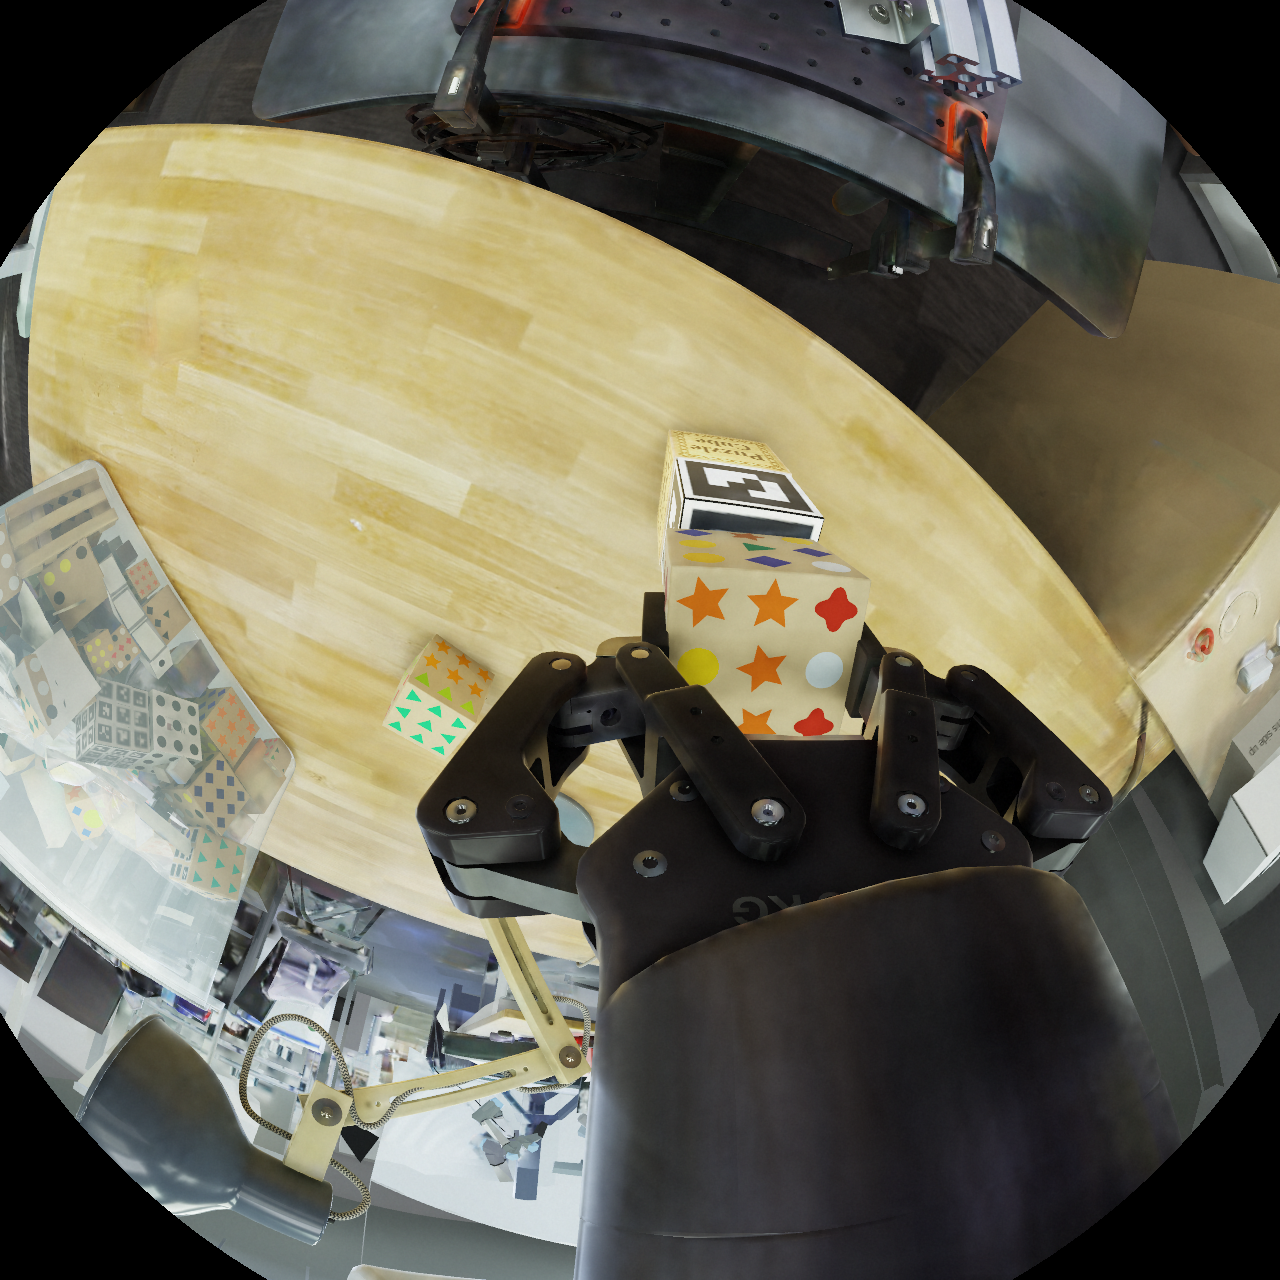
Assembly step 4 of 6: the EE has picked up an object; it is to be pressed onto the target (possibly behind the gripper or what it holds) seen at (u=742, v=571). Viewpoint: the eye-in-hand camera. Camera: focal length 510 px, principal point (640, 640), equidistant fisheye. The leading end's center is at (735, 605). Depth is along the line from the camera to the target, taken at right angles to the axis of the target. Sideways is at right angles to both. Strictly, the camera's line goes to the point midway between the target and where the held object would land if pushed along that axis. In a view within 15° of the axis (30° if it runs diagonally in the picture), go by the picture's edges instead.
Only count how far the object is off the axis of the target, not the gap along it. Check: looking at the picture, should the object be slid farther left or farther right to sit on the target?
Farther right

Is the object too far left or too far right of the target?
left

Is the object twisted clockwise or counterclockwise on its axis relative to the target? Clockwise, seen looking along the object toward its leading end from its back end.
Counterclockwise

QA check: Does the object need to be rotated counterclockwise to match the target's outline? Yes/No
No

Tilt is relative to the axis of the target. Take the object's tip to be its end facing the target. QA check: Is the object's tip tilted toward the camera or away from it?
The tip is tilted 14° away from the camera.

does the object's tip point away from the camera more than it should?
yes

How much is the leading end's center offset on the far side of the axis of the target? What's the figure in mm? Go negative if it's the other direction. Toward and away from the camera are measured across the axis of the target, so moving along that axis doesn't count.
7

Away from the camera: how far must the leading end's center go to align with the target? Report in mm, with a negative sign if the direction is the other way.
-7

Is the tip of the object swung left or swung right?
It's swung left.

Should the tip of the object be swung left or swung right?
It should be swung right.
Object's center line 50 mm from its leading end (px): (758, 658)
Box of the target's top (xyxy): [664, 497, 825, 635]
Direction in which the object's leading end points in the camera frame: [0.03, -0.38, 0.93]
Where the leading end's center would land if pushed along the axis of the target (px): (731, 590)
